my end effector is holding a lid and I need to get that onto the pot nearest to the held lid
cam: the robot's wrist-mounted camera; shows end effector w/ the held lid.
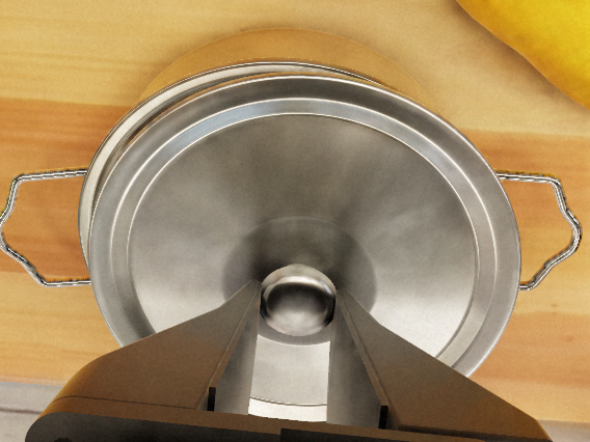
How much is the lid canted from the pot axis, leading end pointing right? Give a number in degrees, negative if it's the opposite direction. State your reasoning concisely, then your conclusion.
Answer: Leading end at (299, 274)
10 mm back along its center line: (297, 299)
If it were straight, that would be at (298, 302)
The difference has a component of 1.0 px left
At about 4.47 px/mm, that's 1.0 / 4.47 = 0.2 mm
Its rear end leans asin(0.2 / 10) = 1° that way, so its leading end points right
=> 1

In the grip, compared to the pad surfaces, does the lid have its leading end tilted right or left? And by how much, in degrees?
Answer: 0 degrees

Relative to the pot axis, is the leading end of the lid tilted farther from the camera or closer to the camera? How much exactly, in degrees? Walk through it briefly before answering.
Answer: If it were straight, the lid would be seen about 39° from end-on
It's seen about 34° from end-on
Its rear end leans 39 - 34 = 5° closer to the camera, so its leading end points farther from the camera
=> 5 degrees farther
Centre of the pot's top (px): (279, 251)
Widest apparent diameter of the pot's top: 412 px
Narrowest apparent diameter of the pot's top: 329 px
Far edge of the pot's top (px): (272, 390)
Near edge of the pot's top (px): (288, 59)
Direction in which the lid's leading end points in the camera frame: [0.09, -0.53, 0.85]
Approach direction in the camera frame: [0.07, -0.61, 0.79]
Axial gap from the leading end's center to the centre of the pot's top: 8.6 mm
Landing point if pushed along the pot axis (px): (300, 252)
